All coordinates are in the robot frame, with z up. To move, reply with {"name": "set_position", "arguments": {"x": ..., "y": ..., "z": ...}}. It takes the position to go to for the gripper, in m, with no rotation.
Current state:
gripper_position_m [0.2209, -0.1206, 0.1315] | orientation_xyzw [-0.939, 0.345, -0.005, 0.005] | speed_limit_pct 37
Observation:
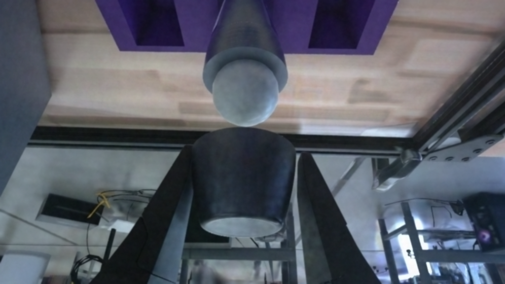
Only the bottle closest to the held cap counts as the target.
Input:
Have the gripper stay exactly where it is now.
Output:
{"name": "set_position", "arguments": {"x": 0.2209, "y": -0.1206, "z": 0.1315}}
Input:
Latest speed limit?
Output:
37%
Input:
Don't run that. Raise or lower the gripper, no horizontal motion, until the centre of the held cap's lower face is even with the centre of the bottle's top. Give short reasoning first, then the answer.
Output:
Now at [0.2209, -0.1206, 0.1315]
Move by [0.0000, 0.0000, -0.0206]
x: 0.2209 + 0.0000 = 0.2209
y: -0.1206 + 0.0000 = -0.1206
z: 0.1315 - 0.0206 = 0.1109
Answer: {"name": "set_position", "arguments": {"x": 0.2209, "y": -0.1206, "z": 0.1109}}
